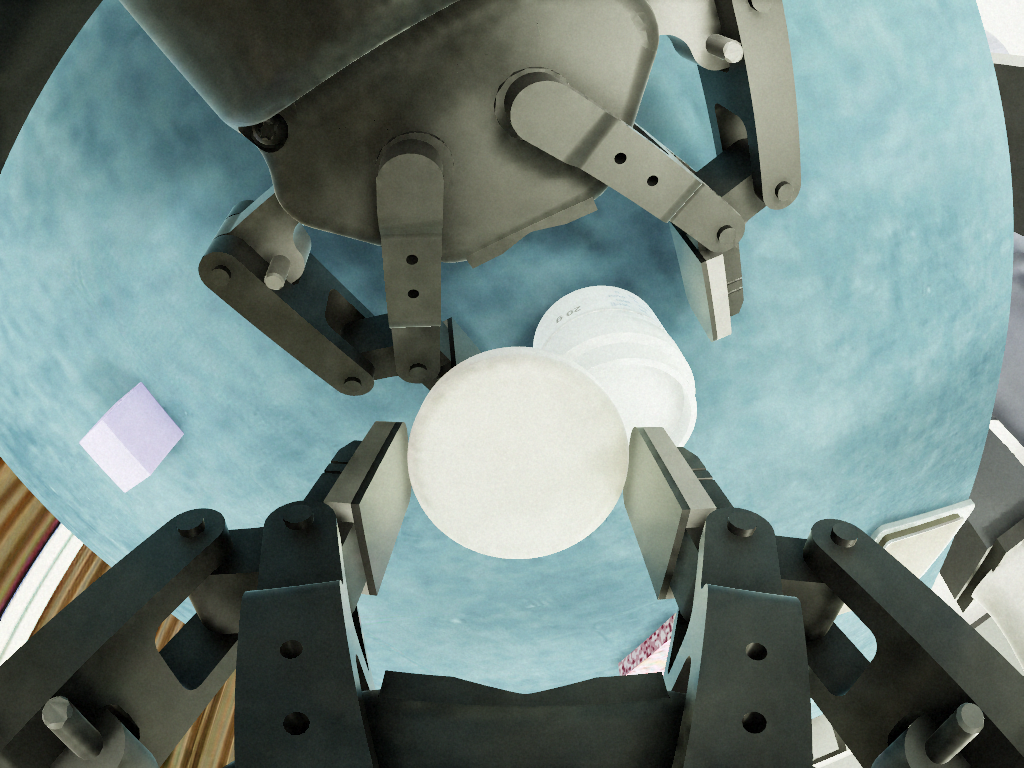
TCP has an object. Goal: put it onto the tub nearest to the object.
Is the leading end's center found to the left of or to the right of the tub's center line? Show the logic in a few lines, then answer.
Leading end at (517, 451), tub at (623, 426)
Gap along the axis ≈ 9.2 mm
Pushed straight on, it lands at (517, 429)
Its miss has a component of 105.3 px left
Scale that way ≈ 3.59 px/mm
Offset = 105.3 / 3.59 = 29.3 mm
Answer: left

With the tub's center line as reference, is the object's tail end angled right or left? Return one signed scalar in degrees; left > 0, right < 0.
-4

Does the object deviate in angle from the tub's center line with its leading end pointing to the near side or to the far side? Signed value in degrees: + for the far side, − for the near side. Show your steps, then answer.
If it were straight, the object would be seen about 41° from end-on
It's seen about 22° from end-on
Its tail end leans 41 - 22 = 19° to the near side, so its leading end points to the far side
Answer: +19

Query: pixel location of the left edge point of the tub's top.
(546, 438)

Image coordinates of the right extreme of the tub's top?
(697, 412)

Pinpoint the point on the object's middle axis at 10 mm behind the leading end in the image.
(518, 466)

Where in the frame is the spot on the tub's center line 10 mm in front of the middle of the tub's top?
(630, 449)

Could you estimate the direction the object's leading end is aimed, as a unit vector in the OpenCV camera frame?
[-0.01, -0.24, 0.97]

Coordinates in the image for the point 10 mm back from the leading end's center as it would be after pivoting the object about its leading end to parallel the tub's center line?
(518, 478)

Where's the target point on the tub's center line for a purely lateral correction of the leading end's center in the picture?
(629, 447)
